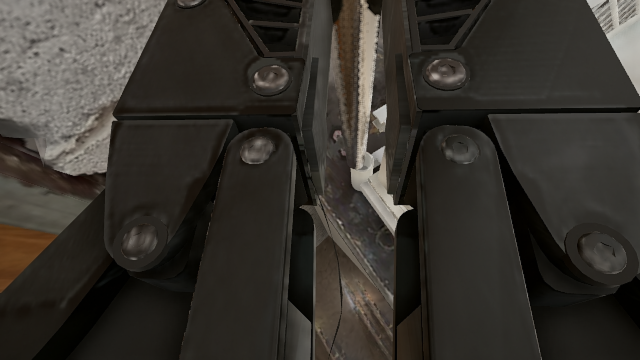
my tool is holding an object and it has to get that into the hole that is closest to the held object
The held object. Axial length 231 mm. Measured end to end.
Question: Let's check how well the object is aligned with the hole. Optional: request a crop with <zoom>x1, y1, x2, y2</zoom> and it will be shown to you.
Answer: <zoom>300, 110, 400, 210</zoom>
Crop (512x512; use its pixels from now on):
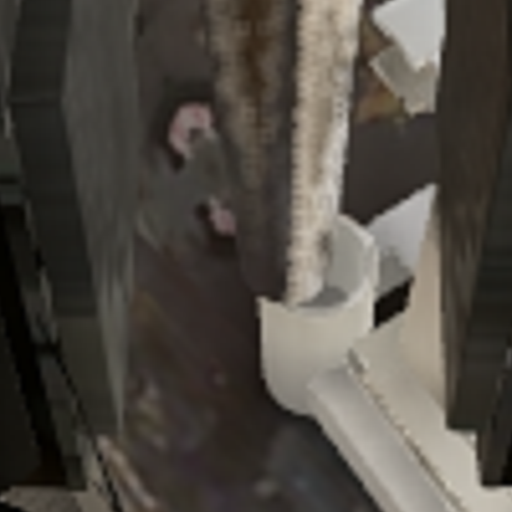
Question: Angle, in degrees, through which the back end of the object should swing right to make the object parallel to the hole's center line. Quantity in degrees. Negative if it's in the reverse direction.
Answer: 0
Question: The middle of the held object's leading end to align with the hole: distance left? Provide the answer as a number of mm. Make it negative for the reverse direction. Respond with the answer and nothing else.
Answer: -5.2
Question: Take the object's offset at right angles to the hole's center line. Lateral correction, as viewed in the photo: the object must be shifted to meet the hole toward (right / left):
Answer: Right
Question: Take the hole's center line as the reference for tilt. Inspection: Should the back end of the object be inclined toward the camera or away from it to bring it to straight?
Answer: The back end should be inclined 11° away from the camera.
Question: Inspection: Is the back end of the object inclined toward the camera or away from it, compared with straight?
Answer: The back end is inclined 11° toward the camera.
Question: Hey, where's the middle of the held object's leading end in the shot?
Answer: [286, 259]
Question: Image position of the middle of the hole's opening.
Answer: [317, 263]
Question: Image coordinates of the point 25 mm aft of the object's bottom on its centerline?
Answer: [285, 225]
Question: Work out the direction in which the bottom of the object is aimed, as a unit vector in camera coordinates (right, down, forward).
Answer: [0.11, 0.15, 0.98]
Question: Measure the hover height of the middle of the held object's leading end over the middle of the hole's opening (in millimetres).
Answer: 1.9
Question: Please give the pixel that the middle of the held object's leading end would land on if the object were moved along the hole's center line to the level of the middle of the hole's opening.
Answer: [286, 263]
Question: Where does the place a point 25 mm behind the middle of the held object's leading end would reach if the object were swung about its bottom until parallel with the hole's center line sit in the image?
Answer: [284, 195]
